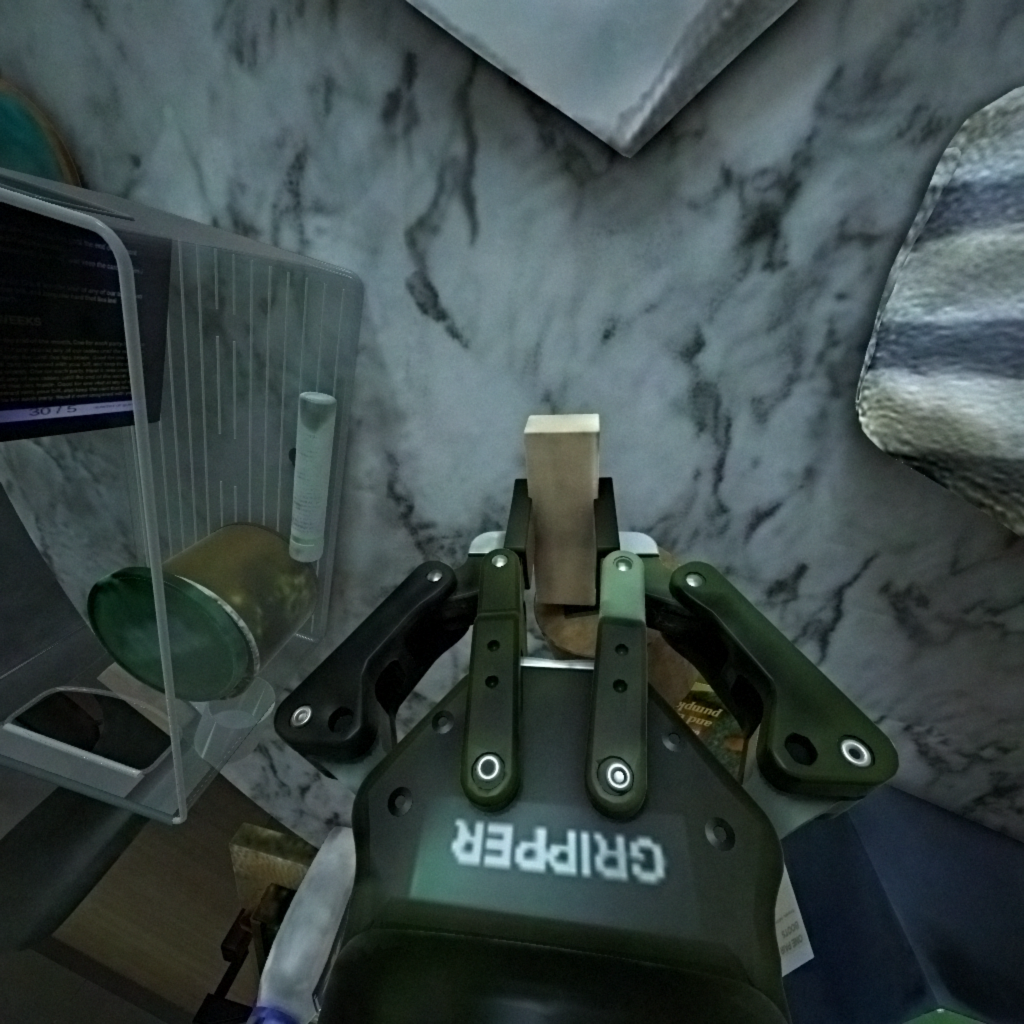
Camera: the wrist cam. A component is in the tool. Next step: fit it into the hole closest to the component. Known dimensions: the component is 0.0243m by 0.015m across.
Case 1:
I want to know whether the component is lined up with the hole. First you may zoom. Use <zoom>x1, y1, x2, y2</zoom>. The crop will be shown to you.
<zoom>390, 350, 730, 690</zoom>
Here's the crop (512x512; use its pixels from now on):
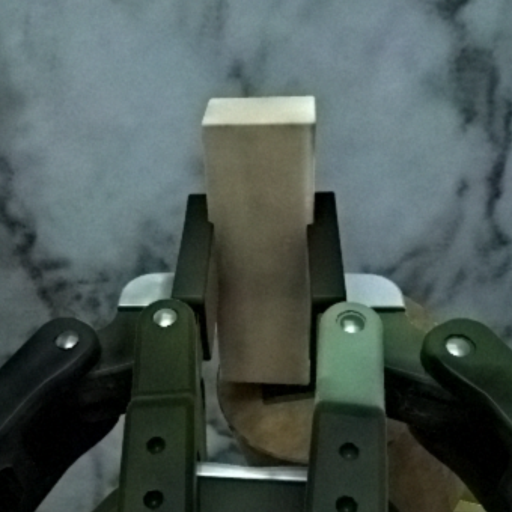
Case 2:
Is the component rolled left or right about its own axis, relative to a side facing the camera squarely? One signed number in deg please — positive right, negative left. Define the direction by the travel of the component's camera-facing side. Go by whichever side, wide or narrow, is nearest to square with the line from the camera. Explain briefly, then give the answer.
Across its leading end, its midline runs from (223, 363) to (309, 367)
Square to the camera, that would run from (222, 365) to (309, 365)
So it's rolled about 4° left
Final answer: -4
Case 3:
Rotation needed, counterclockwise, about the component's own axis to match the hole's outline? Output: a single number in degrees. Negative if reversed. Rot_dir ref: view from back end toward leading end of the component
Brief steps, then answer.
Across its leading end, its midline runs from (223, 363) to (309, 367)
Matched to the hole, that would run from (222, 364) to (309, 366)
So it's rolled about 2° clockwise
Final answer: 2
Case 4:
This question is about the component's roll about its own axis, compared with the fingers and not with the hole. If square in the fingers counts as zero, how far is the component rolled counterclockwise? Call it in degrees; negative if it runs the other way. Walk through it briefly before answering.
Across its leading end, its midline runs from (223, 363) to (309, 367)
Square in the fingers, that would run from (222, 364) to (309, 366)
So it's rolled about 2° clockwise
Final answer: -2
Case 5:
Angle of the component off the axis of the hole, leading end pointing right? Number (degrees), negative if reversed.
-15
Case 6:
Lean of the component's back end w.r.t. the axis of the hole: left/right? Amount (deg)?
right, 15 degrees
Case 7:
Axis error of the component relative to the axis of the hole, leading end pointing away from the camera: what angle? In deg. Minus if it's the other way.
-2
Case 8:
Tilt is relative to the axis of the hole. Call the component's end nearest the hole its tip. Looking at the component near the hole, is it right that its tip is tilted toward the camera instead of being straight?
Yes
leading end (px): (265, 365)
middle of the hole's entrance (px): (325, 360)
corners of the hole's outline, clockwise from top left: (274, 343), (373, 326), (383, 380), (274, 396)
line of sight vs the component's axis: 47 degrees
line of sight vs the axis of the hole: 43 degrees
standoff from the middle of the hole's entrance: 5.8 mm
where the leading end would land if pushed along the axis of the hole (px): (271, 378)
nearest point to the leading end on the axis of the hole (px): (320, 347)
